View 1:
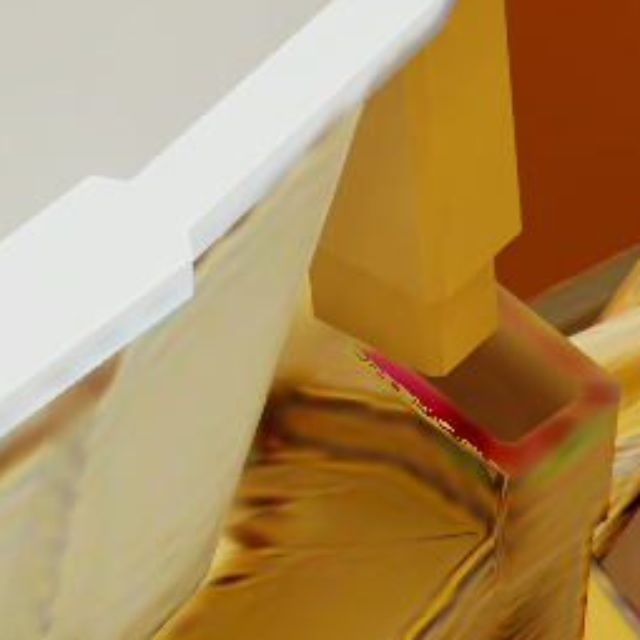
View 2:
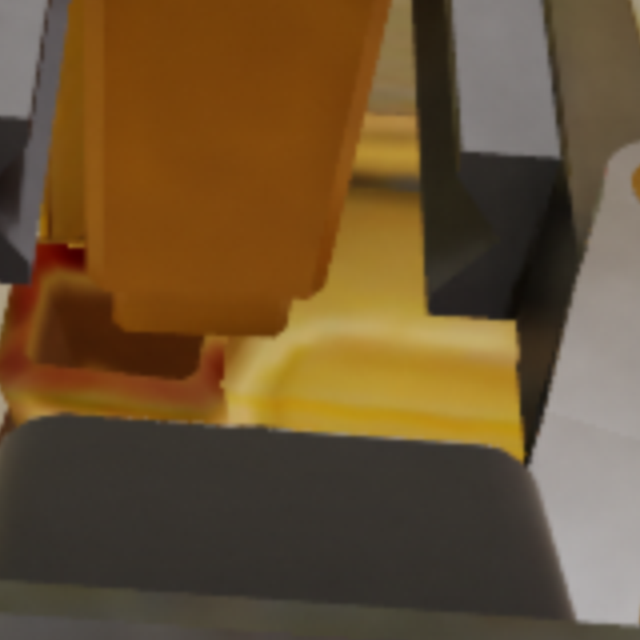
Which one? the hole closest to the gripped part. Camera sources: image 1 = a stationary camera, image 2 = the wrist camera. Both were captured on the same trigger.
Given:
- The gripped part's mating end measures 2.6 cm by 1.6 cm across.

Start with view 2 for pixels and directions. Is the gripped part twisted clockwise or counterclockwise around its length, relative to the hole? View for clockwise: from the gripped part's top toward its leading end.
Counterclockwise
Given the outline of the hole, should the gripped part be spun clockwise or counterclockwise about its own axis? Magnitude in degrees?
Clockwise, 8°
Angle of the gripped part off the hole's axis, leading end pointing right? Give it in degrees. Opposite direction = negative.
-8
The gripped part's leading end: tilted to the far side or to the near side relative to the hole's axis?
Far side
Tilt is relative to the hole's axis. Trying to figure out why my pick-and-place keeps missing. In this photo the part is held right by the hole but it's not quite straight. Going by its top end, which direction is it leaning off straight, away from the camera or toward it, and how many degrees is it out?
Toward the camera, 2°
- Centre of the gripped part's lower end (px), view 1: [404, 316]
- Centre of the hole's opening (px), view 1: [485, 367]
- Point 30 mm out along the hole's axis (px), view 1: [494, 233]
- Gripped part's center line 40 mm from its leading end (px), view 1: [385, 116]
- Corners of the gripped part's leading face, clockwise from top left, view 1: [304, 312], [371, 252], [505, 320], [438, 381]
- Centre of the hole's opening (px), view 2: [118, 322]
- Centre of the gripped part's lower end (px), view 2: [201, 286]
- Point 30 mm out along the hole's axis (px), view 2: [91, 229]
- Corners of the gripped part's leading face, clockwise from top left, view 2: [118, 236], [286, 244], [286, 338], [112, 330]
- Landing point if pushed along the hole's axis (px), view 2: [203, 301]
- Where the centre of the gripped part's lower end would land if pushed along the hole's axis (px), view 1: [403, 337]
